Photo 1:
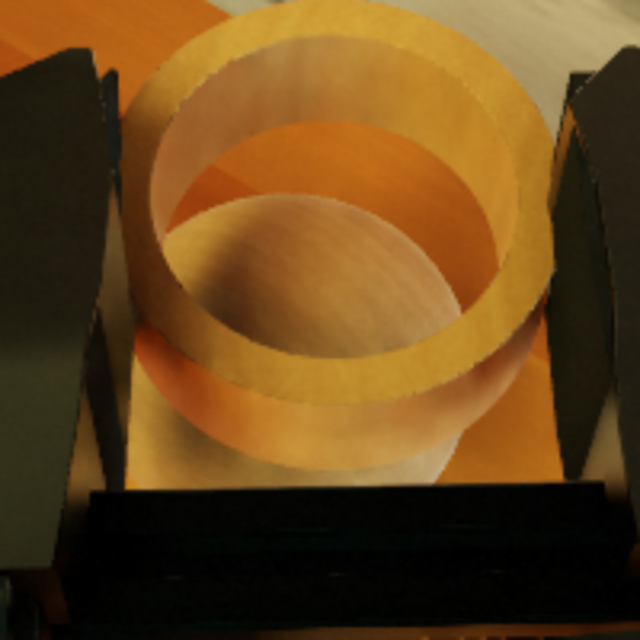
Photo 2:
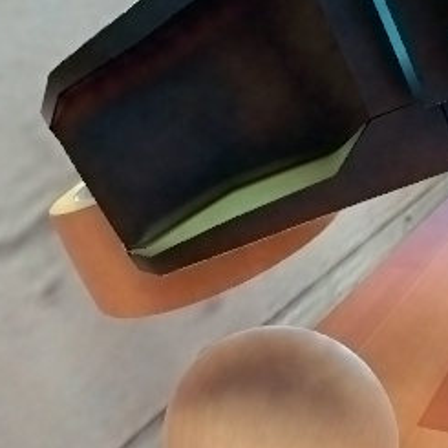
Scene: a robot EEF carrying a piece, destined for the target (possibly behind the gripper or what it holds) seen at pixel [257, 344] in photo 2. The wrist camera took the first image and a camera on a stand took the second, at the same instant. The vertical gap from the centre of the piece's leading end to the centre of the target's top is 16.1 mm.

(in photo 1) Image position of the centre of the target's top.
(284, 335)
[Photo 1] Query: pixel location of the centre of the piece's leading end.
(329, 265)
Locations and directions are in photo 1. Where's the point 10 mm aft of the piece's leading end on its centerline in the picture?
(332, 216)
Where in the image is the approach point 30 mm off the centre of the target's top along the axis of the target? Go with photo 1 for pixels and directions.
(290, 271)
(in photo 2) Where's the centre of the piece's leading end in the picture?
(216, 240)
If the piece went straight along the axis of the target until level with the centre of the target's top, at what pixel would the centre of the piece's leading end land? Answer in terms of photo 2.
(235, 334)
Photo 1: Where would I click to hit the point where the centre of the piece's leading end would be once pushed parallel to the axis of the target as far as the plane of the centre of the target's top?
(323, 300)
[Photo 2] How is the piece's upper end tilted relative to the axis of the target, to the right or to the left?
left
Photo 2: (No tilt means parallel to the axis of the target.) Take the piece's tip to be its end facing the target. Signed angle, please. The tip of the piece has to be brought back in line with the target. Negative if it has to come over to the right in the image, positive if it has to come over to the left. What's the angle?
13°
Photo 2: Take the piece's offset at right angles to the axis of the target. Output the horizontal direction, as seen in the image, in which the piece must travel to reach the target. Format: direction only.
right
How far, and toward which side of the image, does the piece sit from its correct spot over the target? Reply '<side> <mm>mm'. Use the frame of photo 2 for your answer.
left 3.0mm
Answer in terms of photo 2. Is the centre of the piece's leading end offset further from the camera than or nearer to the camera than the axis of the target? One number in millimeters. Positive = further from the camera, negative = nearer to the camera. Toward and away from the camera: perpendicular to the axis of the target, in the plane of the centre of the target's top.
4.6
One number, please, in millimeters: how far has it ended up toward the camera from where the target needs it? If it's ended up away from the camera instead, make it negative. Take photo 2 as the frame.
-4.6 mm
